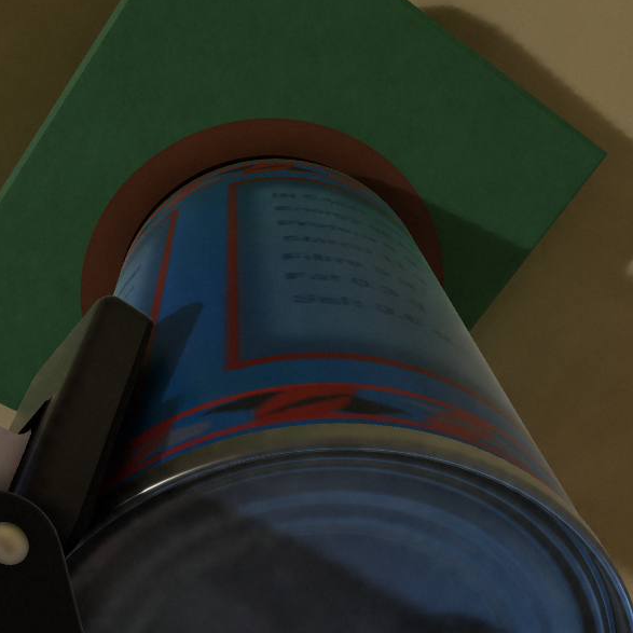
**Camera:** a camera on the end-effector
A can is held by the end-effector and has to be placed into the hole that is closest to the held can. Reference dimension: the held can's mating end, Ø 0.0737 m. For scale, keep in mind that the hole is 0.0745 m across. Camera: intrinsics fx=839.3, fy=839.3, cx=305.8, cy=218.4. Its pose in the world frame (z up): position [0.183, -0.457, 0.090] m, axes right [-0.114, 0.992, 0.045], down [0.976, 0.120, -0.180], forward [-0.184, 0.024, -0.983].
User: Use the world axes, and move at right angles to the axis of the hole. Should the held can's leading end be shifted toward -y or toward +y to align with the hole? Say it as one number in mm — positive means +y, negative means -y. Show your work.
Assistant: Move to the right ≈ -1.0 mm, along [-0.37, 0.93, 0.02]
Move away from the viewer ≈ 2.9 mm, along [0.81, 0.34, -0.48]
y: -1.0 × 0.93 + 2.9 × 0.34 = 0.1 mm
Answer: 0.1
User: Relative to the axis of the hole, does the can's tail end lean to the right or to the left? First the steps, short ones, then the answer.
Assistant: Leading end at (273, 306)
50 mm back along its center line: (287, 420)
If it were straight, that would be at (303, 415)
The difference has a component of 17.2 px to the left
At about 5.45 px/mm, that's 17.2 / 5.45 = 3.2 mm
Its tail end leans asin(3.2 / 50) = 4° that way, so its leading end points to the right
Answer: Left
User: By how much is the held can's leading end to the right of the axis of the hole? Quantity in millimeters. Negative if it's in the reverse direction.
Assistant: 1.0
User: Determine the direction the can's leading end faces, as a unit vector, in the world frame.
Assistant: [-0.48, -0.10, -0.87]
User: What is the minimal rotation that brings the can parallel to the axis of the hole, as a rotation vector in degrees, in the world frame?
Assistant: [-3, -1, 2]
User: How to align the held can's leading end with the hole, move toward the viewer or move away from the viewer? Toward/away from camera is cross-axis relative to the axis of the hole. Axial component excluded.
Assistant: Away
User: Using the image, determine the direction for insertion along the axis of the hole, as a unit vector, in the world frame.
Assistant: [-0.45, -0.16, -0.88]
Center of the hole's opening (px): (267, 297)
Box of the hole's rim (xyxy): [118, 155, 408, 426]
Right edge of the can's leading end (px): (422, 270)
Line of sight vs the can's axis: 25°
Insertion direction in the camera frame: [-0.15, -0.30, 0.94]
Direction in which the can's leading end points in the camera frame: [-0.08, -0.32, 0.94]
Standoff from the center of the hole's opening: 12.5 mm
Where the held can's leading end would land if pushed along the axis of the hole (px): (268, 286)
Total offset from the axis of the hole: 3.0 mm
